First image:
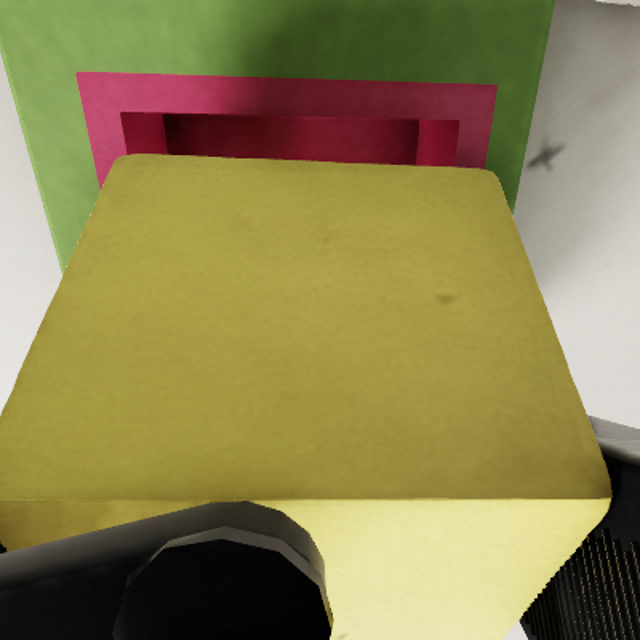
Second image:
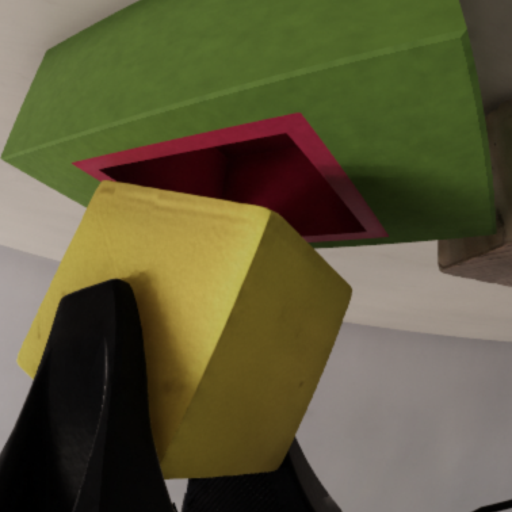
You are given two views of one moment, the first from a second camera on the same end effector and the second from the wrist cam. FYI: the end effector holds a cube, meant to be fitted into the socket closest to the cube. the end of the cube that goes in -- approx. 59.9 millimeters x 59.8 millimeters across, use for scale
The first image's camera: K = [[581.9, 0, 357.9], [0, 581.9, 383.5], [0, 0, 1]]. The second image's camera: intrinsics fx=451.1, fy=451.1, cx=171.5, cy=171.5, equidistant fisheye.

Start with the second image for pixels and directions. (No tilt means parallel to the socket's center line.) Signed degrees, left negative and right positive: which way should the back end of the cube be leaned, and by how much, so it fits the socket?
+12°
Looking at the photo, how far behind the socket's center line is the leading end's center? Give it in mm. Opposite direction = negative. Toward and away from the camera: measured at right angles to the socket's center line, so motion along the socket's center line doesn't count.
+2.7
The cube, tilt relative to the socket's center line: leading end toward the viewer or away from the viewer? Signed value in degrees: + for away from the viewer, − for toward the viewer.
-6
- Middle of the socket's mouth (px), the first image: (297, 272)
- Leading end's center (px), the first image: (309, 303)
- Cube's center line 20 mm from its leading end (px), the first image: (308, 380)
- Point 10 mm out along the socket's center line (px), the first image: (298, 295)
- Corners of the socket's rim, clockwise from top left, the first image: (117, 111), (460, 119), (425, 387), (169, 393)
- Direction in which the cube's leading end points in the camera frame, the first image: [-0.05, -0.76, 0.65]
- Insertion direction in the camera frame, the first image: [-0.10, -0.58, 0.81]
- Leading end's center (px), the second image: (232, 237)
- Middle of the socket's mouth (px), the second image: (239, 202)
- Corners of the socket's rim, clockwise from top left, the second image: (98, 169), (285, 132), (367, 231), (213, 241)
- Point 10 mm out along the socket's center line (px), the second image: (234, 234)
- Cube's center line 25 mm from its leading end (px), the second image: (198, 316)
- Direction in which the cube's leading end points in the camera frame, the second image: [0.40, -0.87, 0.28]
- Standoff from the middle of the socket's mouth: 10.0 mm
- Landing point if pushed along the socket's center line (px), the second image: (237, 205)
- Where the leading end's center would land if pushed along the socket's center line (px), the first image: (307, 280)
